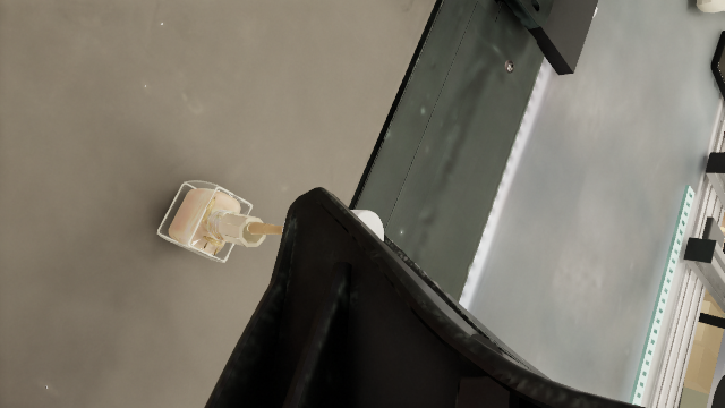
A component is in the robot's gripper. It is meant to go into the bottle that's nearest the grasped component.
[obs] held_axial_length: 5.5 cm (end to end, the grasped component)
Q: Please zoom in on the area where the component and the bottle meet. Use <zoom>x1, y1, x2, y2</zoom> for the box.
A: <zoom>190, 180, 310, 300</zoom>
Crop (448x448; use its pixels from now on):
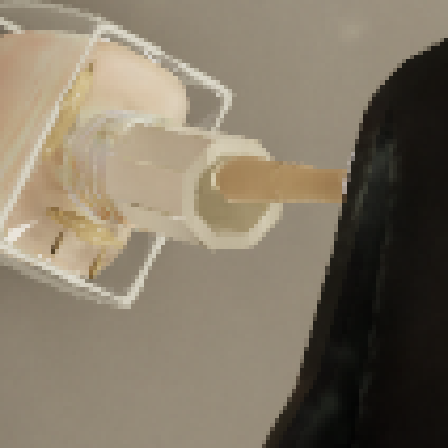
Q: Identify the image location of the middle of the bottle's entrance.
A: (233, 194)
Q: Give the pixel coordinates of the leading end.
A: (220, 176)
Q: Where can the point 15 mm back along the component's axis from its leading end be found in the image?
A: (321, 184)
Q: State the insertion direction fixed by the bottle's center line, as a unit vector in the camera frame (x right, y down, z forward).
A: [-0.64, -0.08, 0.77]
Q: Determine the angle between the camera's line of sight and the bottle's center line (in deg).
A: 28°
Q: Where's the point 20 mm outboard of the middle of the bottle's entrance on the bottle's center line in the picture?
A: (340, 222)
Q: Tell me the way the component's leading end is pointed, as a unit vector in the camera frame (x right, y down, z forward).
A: [-0.75, -0.02, 0.66]
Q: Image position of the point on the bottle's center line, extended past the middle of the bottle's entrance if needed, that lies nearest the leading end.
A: (243, 197)
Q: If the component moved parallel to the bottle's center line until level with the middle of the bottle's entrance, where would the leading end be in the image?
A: (209, 174)
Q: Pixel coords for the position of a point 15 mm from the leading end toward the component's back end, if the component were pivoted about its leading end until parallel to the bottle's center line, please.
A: (299, 196)
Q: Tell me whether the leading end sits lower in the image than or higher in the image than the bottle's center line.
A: higher
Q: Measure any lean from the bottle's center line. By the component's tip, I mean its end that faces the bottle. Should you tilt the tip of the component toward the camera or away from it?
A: away
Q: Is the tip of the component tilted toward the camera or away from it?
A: toward
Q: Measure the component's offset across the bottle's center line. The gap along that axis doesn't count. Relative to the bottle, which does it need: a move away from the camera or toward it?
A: away
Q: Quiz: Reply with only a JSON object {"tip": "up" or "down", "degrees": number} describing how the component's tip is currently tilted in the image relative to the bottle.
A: {"tip": "down", "degrees": 5}
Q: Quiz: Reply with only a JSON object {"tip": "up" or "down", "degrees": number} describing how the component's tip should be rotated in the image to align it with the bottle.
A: {"tip": "up", "degrees": 5}
